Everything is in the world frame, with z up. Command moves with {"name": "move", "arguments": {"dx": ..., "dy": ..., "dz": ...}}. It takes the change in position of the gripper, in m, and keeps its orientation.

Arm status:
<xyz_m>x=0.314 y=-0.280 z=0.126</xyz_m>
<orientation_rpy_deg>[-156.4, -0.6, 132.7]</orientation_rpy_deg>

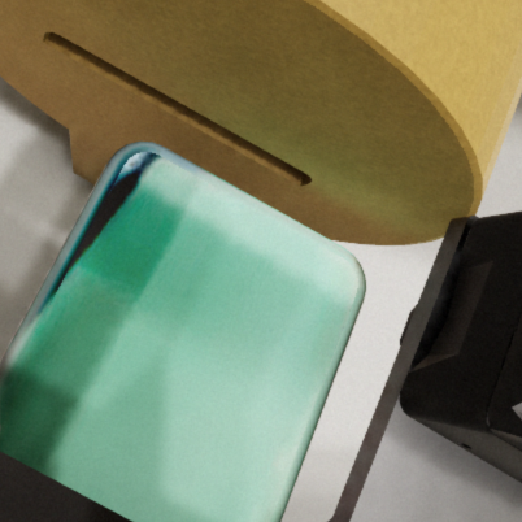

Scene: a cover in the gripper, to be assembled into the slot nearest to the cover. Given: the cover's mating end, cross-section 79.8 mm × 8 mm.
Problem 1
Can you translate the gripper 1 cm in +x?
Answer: {"name": "move", "arguments": {"dx": 0.010, "dy": 0.000, "dz": 0.000}}
